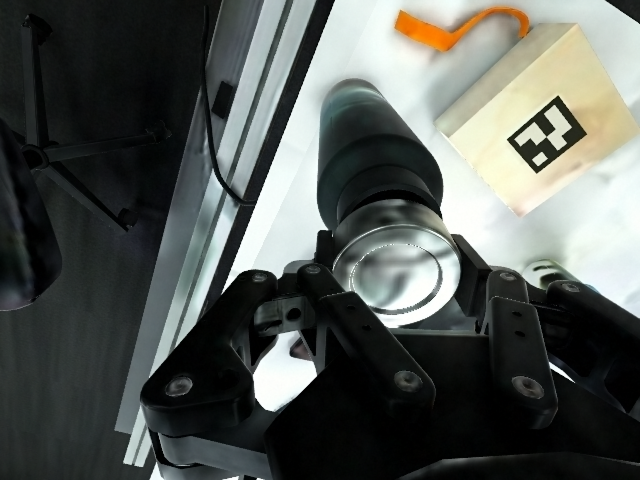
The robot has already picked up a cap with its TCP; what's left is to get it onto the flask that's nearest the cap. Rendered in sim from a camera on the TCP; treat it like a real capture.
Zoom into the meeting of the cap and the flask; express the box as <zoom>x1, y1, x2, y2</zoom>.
<zoom>290, 170, 480, 360</zoom>
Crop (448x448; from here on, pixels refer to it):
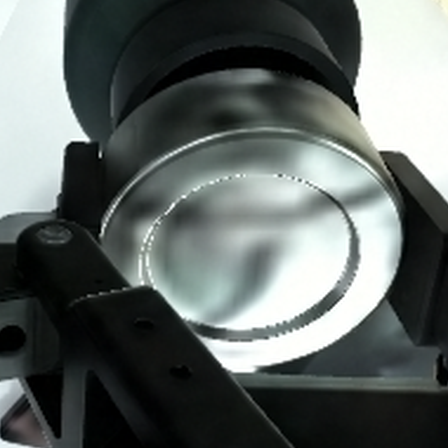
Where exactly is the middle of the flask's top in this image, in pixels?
[236, 146]
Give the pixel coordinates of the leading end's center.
[232, 193]
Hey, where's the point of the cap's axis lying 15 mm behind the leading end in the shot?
[243, 239]
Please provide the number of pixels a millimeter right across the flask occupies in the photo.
5.1
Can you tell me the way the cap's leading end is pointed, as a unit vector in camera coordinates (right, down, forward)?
[0.02, -0.55, 0.83]
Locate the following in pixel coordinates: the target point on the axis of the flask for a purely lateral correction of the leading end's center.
[238, 152]
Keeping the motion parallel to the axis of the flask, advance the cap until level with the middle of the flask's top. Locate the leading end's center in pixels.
[230, 186]
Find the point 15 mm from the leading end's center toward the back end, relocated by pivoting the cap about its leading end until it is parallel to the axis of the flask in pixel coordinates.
[244, 237]
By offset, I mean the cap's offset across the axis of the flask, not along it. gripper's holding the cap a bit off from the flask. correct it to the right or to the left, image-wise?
to the right
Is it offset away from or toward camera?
Away
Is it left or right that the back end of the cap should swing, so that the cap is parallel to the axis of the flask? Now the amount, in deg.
1° right
